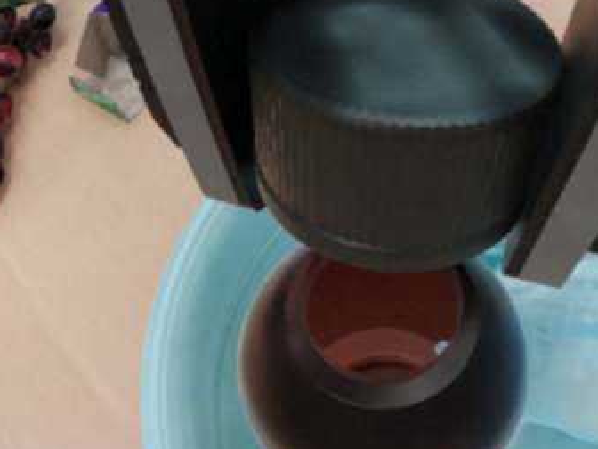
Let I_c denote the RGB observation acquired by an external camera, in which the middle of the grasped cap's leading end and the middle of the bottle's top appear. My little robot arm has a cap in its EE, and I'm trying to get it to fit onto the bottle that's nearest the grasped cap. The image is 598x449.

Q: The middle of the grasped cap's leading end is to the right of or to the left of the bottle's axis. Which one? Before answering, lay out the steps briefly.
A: Bottom at [394, 160], bottle at [382, 310]
Gap along the axis ≈ 36.1 mm
Pushed straight on, it lands at [389, 281]
Its miss has a component of 6.5 px to the right
Scale that way ≈ 6.09 px/mm
Offset = 6.5 / 6.09 = 1.1 mm
Final answer: right
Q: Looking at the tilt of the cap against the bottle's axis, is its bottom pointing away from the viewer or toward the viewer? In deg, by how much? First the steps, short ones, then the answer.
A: Bottom at [394, 160]
10 mm back along its center line: [402, 88]
If it were straight, that would be at [397, 104]
The difference has a component of 18.0 px away from the viewer
At about 7.76 px/mm, that's 18.0 / 7.76 = 2.3 mm
Its rear end leans asin(2.3 / 10) = 13° that way, so its bottom points toward the viewer
Final answer: 13° toward
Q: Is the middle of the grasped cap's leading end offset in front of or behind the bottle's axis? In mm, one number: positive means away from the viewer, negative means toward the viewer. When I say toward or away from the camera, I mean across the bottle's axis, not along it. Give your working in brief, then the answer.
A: Bottom at [394, 160], bottle at [382, 310]
Gap along the axis ≈ 36.1 mm
Pushed straight on, it lands at [389, 281]
Its miss has a component of 29.4 px away from the viewer
Scale that way ≈ 5.7 px/mm
Offset = 29.4 / 5.7 = 5.2 mm
Final answer: 5.2
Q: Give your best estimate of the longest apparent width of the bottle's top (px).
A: 196
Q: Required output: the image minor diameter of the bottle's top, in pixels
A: 184
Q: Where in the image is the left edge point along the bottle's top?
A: [283, 306]
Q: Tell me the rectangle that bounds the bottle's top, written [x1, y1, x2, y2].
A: [284, 223, 479, 407]
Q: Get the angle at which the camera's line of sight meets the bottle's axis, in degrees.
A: 19
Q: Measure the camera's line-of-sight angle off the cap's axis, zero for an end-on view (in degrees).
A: 47
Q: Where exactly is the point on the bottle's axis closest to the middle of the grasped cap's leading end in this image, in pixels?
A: [383, 200]
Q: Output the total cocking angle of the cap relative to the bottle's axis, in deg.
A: 14
